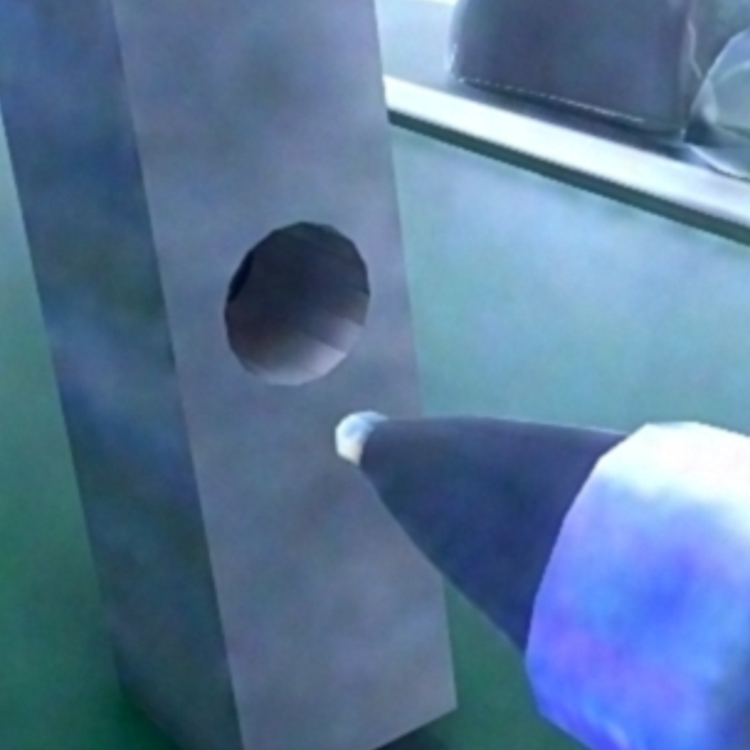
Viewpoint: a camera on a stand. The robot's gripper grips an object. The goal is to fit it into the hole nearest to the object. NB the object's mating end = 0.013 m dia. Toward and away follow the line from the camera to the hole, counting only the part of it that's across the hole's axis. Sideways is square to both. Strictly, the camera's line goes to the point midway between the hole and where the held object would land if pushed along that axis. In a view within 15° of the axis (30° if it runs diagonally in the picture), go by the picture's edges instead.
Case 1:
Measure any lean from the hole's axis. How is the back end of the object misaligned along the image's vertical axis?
Tilted up
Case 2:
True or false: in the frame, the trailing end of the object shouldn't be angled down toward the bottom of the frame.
False
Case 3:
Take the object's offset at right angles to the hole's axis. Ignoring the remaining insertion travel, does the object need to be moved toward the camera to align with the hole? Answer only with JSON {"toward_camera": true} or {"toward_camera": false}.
{"toward_camera": false}
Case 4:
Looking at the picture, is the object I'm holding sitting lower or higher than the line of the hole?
lower
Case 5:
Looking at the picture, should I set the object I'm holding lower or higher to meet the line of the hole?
higher
